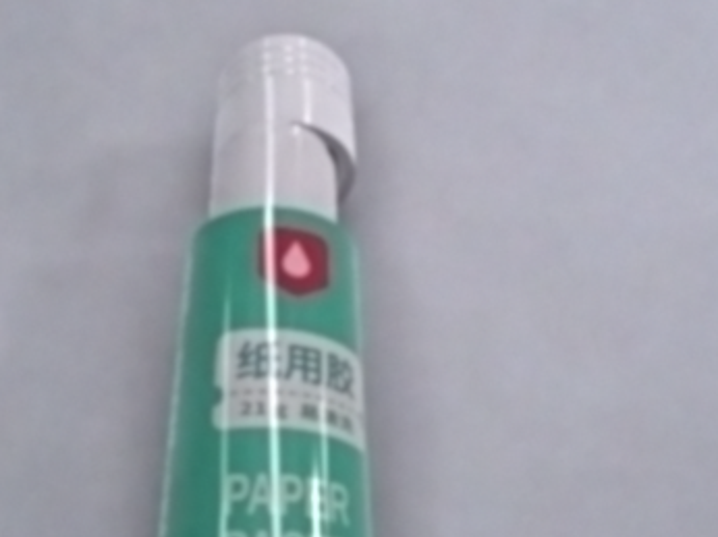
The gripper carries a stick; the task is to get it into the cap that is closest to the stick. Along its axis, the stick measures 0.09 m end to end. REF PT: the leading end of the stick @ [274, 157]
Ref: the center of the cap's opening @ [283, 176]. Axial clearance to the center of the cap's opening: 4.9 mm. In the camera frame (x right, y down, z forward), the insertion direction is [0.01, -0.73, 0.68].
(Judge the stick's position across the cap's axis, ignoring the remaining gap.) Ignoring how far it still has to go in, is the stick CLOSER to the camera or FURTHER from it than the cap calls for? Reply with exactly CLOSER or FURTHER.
CLOSER
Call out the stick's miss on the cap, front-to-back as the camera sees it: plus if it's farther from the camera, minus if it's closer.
-9.0 mm
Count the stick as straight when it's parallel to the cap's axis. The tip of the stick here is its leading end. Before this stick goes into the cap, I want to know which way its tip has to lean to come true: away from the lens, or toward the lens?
Away from the lens
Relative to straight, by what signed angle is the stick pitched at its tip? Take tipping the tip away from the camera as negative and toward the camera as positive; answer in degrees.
+6°
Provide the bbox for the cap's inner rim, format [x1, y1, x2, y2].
[224, 131, 343, 217]
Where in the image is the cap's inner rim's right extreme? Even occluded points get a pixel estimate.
[343, 177]
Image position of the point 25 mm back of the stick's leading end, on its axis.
[271, 289]
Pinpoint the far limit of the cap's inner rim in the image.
[283, 217]
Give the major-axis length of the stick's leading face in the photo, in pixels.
108
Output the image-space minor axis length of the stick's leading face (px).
70
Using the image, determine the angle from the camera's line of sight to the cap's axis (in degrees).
44
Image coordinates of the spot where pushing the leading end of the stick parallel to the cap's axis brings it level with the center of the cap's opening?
[274, 137]
